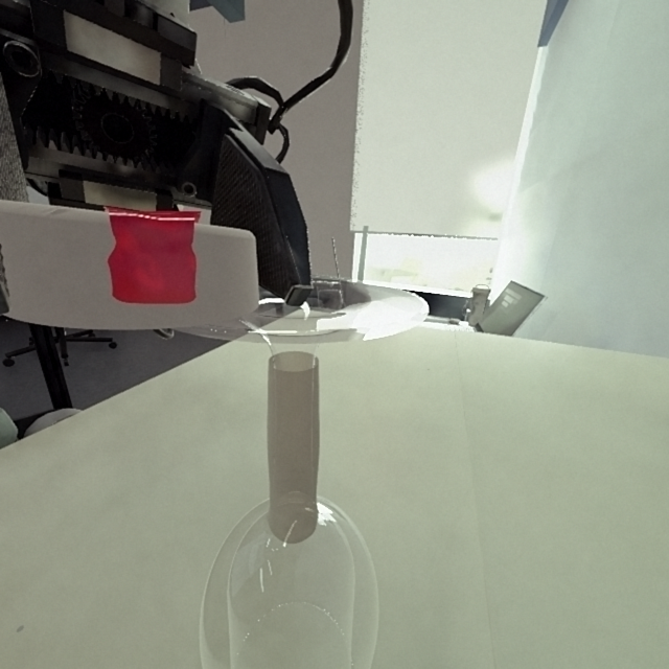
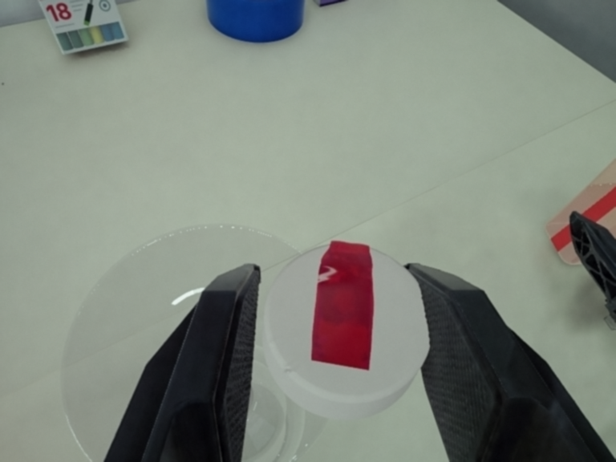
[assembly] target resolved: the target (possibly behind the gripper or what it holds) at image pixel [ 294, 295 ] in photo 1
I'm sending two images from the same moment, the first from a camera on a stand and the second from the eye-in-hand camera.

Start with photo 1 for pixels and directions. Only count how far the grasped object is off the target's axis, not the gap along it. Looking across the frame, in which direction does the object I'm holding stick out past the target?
To the left.

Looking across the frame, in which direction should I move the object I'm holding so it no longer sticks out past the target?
To the right.

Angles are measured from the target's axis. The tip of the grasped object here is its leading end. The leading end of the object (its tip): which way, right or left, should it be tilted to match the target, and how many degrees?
Right, 4°

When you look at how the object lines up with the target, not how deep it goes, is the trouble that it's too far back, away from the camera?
No

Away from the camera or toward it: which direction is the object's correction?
Away from the camera.
